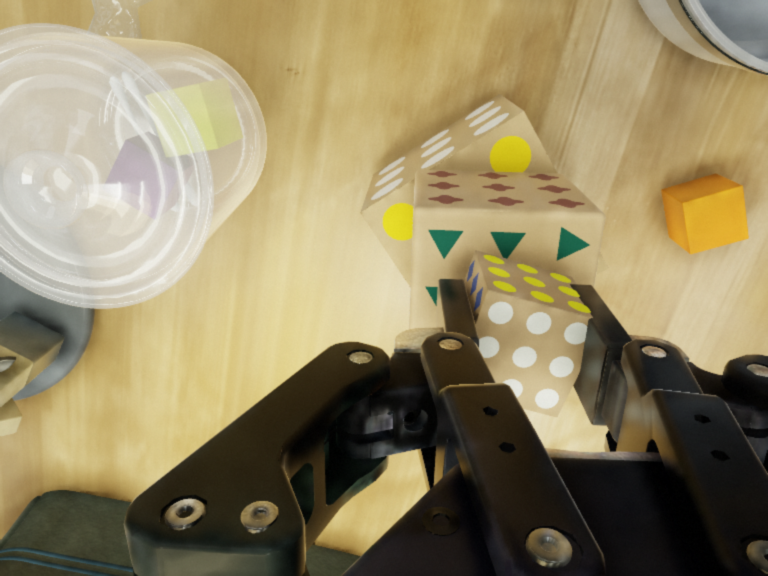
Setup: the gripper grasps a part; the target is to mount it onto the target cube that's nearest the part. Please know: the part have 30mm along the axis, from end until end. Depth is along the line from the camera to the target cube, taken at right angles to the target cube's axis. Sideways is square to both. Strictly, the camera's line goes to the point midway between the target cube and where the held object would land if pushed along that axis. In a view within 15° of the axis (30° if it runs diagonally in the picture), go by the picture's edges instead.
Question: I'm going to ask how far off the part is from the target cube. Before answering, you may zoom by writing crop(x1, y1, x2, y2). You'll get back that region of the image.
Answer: crop(350, 140, 690, 480)
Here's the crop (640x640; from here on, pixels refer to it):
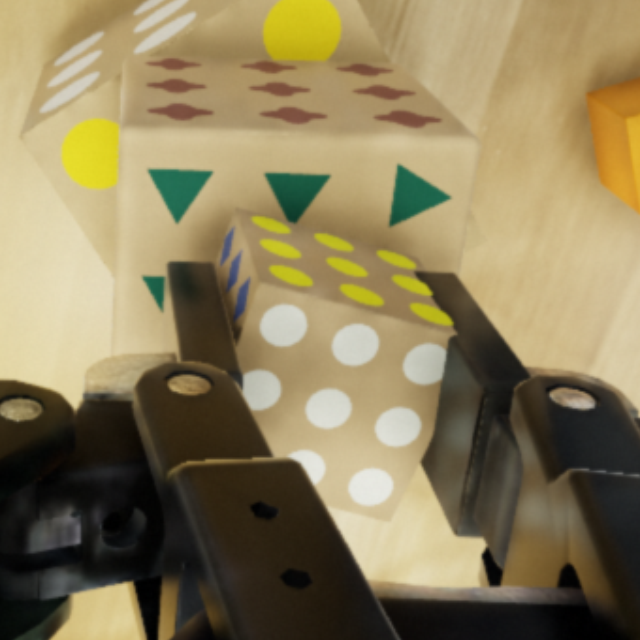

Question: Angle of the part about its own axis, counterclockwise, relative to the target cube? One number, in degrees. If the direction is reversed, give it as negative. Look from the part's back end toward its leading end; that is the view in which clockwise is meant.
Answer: -14

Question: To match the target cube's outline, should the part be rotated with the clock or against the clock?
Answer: against

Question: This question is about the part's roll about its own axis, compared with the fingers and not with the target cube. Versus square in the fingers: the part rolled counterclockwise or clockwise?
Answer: Clockwise

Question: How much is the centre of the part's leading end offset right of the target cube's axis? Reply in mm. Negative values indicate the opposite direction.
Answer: 0.5

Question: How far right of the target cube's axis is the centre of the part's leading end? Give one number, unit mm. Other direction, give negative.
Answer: 0.5

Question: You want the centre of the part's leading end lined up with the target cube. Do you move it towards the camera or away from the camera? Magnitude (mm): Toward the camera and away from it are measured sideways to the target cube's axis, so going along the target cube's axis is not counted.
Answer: Towards, 2.5 mm

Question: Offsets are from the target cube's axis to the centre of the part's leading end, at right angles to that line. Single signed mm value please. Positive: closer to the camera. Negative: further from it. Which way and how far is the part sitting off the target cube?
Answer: -2.5

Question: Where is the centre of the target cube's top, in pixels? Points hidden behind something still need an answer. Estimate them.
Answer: (284, 298)

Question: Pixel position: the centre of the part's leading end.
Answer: (293, 315)

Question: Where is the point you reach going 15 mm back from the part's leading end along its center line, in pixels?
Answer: (309, 359)

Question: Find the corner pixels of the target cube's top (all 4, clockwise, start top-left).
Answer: (121, 127), (485, 139), (431, 452), (109, 437)

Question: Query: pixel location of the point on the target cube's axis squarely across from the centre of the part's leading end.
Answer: (286, 303)

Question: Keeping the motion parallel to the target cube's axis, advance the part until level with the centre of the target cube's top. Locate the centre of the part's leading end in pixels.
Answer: (291, 310)

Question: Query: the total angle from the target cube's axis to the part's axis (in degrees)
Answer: 1 deg
